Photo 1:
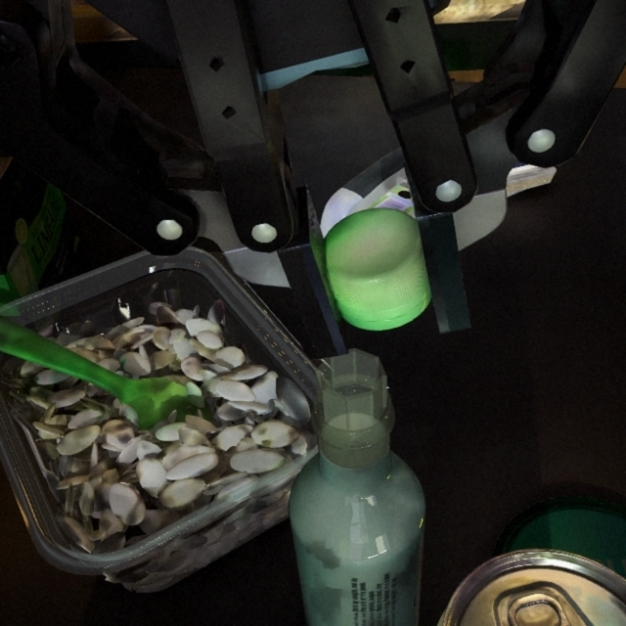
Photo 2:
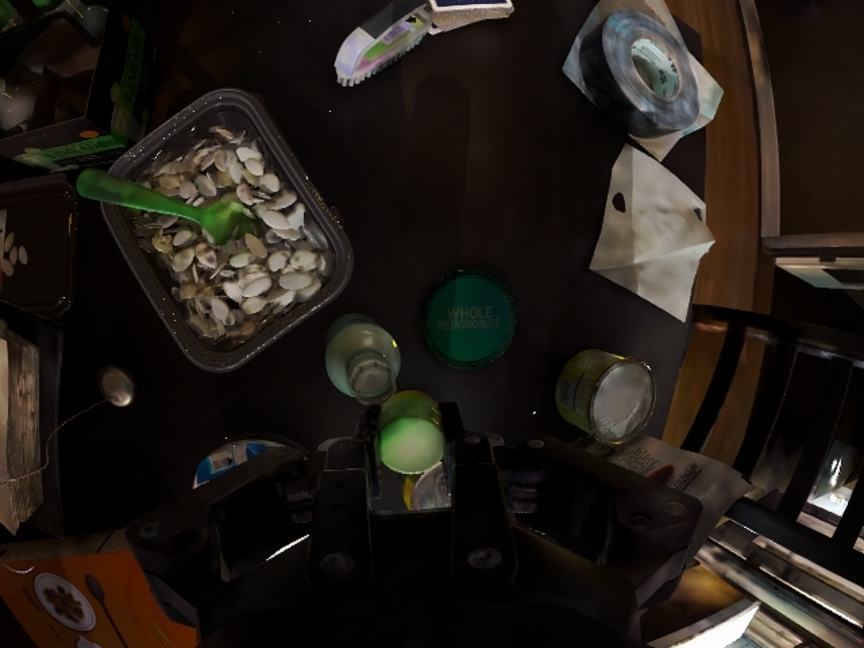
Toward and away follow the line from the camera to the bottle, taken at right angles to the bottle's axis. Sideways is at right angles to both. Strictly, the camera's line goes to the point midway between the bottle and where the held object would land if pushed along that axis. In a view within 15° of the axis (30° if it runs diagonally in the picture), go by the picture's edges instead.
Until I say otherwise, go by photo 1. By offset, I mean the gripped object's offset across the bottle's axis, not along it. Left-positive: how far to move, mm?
9 mm
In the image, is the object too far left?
No
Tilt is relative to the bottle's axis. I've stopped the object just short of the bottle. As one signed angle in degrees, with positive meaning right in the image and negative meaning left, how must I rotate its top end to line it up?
10°
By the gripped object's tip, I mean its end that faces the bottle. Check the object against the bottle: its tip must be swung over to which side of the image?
Left
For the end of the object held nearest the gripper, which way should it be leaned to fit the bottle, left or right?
right
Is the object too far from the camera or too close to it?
Too close to the camera, by 6 mm.
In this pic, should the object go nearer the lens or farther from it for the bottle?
Farther
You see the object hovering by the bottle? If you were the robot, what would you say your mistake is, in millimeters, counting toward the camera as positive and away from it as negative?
+6 mm
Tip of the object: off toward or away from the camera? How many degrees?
Away, 7°
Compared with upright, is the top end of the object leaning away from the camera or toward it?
toward
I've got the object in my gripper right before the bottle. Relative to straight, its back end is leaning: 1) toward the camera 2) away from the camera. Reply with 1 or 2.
1
